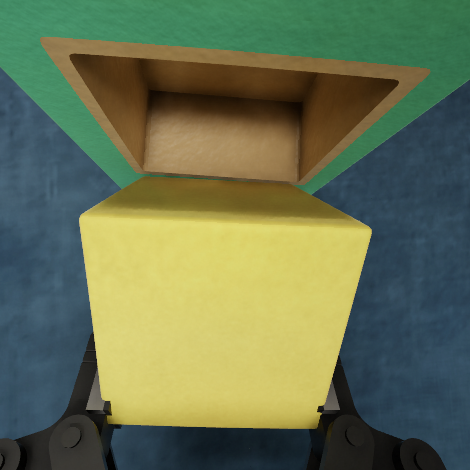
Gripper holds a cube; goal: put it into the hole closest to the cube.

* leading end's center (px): (221, 193)
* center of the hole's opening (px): (225, 141)
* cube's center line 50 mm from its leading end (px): (213, 317)
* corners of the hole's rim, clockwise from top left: (64, 50), (404, 79), (298, 182), (140, 170)
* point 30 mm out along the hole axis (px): (220, 231)
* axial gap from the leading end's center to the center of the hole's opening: 16.1 mm
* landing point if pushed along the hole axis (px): (224, 147)
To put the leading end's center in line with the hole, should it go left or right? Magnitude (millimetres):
right, 0.4 mm
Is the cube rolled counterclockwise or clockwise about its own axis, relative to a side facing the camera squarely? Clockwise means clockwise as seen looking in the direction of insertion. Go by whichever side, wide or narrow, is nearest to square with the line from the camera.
clockwise
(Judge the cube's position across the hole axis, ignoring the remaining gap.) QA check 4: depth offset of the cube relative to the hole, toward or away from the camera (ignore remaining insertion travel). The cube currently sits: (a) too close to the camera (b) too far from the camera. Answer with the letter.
b
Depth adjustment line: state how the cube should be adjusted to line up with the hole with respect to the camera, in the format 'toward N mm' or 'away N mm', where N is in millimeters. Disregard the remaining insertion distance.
toward 4.8 mm
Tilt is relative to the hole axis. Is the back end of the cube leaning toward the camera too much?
No
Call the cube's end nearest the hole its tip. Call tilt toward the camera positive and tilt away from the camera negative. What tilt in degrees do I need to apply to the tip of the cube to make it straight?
-25°
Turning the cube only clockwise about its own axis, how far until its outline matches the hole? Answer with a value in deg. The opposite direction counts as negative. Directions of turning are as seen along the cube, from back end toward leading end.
-1
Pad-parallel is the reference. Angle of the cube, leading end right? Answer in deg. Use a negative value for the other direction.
0
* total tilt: 25°
